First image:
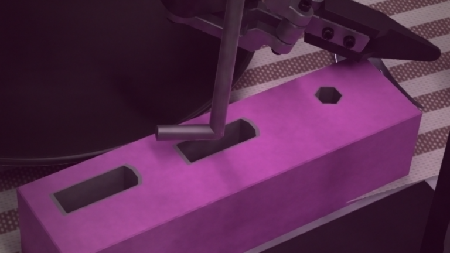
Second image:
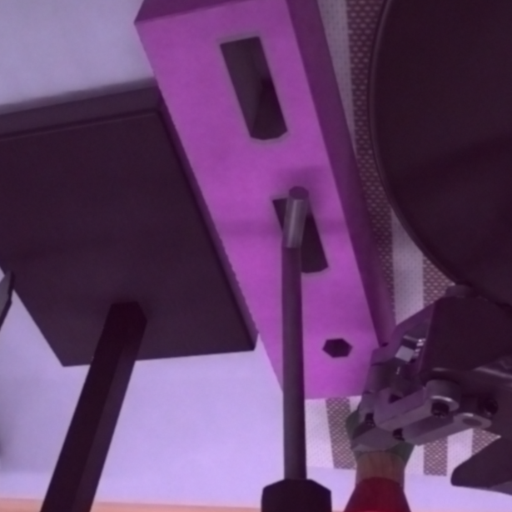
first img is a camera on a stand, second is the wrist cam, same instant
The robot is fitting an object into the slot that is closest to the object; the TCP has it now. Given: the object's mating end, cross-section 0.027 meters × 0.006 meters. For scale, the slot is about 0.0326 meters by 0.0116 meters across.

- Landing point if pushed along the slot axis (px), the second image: [296, 205]
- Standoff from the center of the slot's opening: 5.9 mm
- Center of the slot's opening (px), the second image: [301, 236]
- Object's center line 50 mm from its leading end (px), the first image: [204, 31]
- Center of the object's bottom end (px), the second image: [294, 217]
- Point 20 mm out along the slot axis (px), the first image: [220, 103]
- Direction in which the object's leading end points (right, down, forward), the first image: [-0.13, 0.81, 0.58]
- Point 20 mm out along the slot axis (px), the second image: [295, 278]
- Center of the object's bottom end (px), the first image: [189, 138]
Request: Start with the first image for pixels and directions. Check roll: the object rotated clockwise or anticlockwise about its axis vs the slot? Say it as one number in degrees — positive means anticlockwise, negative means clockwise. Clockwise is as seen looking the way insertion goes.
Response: -21
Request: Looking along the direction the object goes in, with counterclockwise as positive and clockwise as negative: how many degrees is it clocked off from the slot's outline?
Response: -21°
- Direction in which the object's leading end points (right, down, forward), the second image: [0.01, -0.82, 0.57]
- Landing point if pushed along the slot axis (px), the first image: [188, 148]
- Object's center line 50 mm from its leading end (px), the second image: [297, 346]
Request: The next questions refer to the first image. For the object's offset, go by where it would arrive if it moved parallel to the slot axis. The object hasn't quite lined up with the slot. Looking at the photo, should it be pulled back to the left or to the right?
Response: It should be pulled back to the right.
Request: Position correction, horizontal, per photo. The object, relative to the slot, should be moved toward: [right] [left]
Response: Right
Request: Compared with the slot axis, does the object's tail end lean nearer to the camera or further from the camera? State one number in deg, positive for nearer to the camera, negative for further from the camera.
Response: -9
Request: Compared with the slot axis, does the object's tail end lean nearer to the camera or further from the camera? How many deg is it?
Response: Further, 9 deg
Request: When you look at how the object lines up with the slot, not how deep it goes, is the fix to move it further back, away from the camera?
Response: Yes
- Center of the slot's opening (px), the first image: [218, 139]
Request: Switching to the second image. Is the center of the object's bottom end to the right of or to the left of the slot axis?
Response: Left
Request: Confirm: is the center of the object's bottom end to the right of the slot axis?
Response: No
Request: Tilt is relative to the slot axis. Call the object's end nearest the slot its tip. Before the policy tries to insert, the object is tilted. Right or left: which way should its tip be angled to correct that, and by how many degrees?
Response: Right, 8 degrees
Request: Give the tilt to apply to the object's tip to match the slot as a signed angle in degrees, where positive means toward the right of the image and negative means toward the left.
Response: +8°
